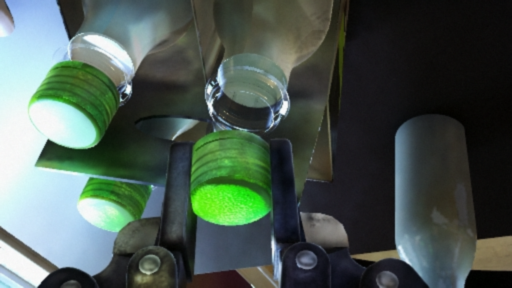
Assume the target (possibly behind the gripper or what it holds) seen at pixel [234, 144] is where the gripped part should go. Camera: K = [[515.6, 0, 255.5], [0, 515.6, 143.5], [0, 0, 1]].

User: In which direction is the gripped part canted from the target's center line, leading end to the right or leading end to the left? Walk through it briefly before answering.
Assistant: Leading end at (231, 156)
10 mm back along its center line: (231, 182)
If it were straight, that would be at (224, 181)
The difference has a component of 6.9 px to the right
At about 3.35 px/mm, that's 6.9 / 3.35 = 2.1 mm
Its tail end leans asin(2.1 / 10) = 12° that way, so its leading end points to the left
Answer: left
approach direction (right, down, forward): [0.18, -0.73, 0.66]
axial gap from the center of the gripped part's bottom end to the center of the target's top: 5.1 mm
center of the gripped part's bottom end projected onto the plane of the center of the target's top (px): (234, 144)
